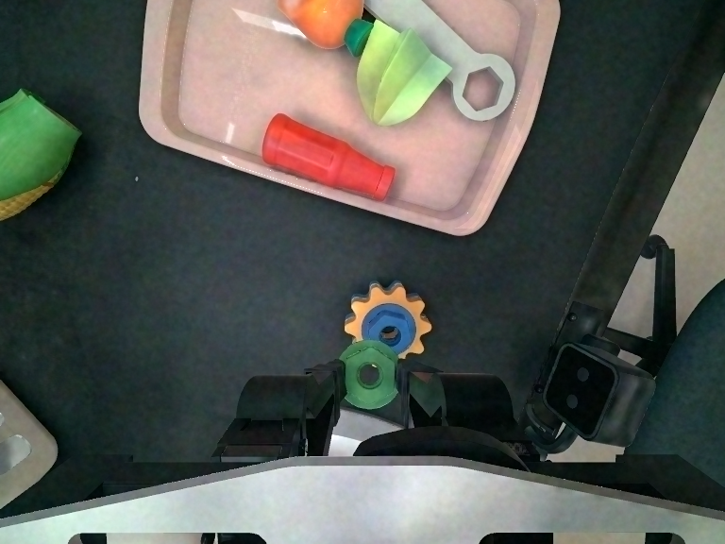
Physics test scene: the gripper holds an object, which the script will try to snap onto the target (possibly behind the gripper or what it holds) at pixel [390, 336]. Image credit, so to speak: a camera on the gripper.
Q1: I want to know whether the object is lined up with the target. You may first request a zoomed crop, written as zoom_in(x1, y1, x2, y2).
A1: zoom_in(310, 310, 450, 450)
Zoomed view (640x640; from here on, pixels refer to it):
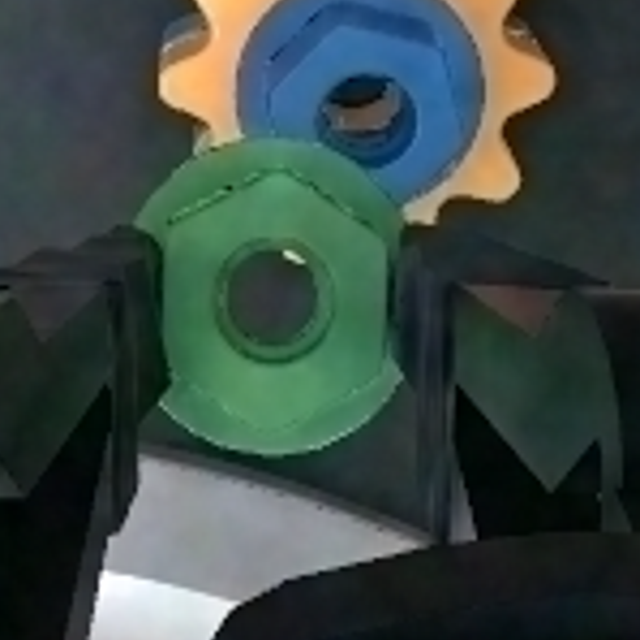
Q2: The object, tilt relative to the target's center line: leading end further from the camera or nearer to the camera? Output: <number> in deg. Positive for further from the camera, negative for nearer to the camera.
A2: 21
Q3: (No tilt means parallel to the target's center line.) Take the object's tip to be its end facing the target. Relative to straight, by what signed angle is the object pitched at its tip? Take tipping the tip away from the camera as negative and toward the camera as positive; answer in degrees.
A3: -21°
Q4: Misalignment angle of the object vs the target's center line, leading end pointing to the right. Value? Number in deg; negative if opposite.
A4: -3
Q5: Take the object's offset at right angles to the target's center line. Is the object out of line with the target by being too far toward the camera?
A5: No
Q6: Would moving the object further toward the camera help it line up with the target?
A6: Yes
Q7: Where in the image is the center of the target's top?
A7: [366, 123]
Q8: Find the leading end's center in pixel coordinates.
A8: [270, 291]
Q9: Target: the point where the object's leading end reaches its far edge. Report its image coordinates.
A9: [297, 449]
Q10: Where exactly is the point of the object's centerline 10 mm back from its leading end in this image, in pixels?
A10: [273, 298]
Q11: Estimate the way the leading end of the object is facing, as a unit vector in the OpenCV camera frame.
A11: [-0.01, 0.20, 0.98]
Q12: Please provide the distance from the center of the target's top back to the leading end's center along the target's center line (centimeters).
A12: 2.98
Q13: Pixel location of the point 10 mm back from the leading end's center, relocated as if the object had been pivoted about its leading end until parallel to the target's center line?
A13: [273, 333]
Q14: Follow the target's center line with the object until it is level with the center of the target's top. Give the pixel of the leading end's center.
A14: [263, 187]
